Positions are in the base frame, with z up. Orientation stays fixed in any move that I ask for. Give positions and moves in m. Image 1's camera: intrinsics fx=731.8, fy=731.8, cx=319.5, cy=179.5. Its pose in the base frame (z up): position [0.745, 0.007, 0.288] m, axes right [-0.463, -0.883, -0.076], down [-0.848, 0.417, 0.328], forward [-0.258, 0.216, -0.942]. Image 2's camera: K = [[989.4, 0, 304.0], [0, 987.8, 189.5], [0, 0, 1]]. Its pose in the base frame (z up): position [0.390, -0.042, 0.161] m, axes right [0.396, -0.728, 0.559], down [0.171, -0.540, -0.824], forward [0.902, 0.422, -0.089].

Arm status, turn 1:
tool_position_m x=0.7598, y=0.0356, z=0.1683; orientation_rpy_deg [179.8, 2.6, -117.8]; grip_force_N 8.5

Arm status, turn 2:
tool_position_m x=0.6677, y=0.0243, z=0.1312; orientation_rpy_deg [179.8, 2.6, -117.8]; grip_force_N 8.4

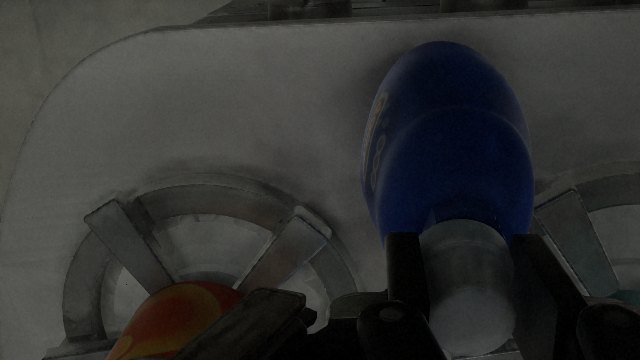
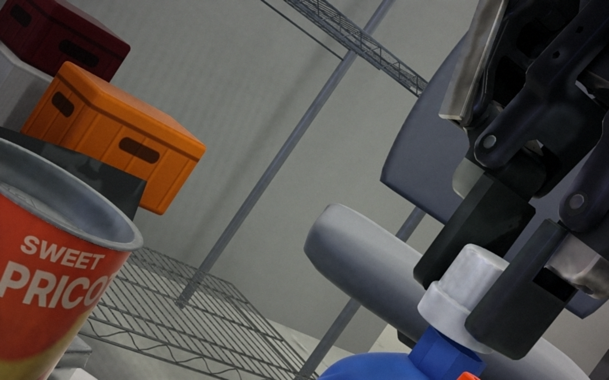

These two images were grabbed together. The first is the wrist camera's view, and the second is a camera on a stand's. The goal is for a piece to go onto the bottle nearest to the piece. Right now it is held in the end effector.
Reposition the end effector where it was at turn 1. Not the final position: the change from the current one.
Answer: x=0.0921, y=0.0113, z=0.0371
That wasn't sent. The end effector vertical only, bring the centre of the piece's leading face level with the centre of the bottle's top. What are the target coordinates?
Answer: x=0.6677, y=0.0243, z=0.1283
